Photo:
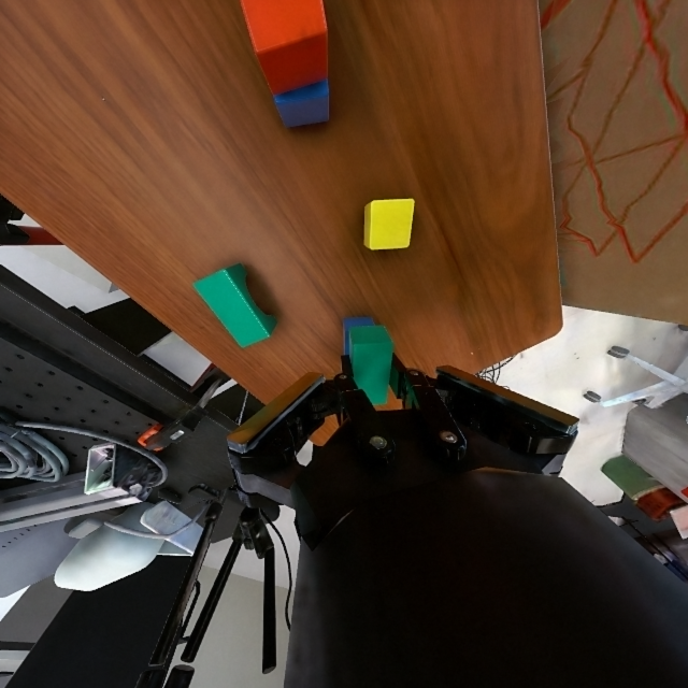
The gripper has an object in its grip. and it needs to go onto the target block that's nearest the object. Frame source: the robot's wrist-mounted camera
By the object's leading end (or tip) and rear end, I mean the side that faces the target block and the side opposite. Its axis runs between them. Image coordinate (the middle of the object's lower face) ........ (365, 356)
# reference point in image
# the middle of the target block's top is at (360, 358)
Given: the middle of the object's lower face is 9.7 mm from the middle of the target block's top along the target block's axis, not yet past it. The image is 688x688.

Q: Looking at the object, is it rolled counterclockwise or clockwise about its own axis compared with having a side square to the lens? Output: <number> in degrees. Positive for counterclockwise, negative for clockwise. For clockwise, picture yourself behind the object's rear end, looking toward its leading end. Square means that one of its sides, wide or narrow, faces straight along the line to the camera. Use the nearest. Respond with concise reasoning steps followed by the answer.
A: Across its leading end, its midline runs from (349, 357) to (381, 355)
Square to the camera, that would run from (349, 360) to (381, 352)
So it's rolled about 14° clockwise
Answer: -14

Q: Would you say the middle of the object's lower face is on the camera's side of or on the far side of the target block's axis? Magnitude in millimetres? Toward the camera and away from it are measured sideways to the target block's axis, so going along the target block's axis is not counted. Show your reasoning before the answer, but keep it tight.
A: Leading end at (365, 356), target block at (360, 358)
Gap along the axis ≈ 9.7 mm
Pushed straight on, it lands at (363, 350)
Its miss has a component of 7.2 px towards the camera
Scale that way ≈ 0.9 px/mm
Offset = 7.2 / 0.9 = 8.0 mm
Answer: 8.0 mm to the camera's side
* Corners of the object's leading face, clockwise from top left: (348, 326), (384, 324), (379, 381), (349, 383)
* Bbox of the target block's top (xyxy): [344, 328, 378, 384]
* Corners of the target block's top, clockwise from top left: (344, 330), (378, 328), (374, 382), (345, 384)
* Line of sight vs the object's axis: 35°
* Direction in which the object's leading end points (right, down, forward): [-0.05, -0.51, 0.86]
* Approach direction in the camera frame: [-0.06, -0.50, 0.87]
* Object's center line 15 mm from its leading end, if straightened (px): (368, 366)
